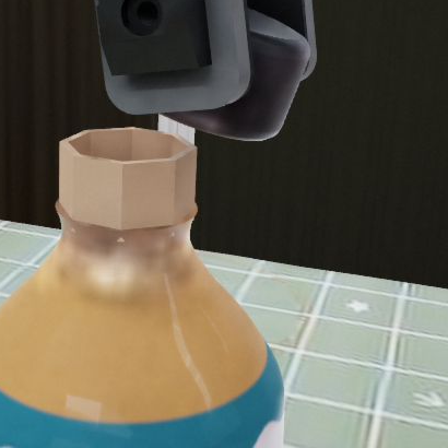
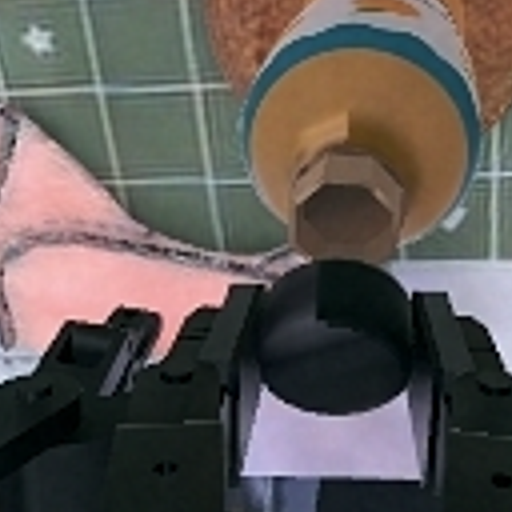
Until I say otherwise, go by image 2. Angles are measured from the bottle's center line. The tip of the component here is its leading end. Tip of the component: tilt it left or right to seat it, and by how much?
Right by 7°

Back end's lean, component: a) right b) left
a

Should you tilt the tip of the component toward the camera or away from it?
away

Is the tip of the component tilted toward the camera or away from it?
toward

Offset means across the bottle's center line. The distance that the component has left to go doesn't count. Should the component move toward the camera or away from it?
toward

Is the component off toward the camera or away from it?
away
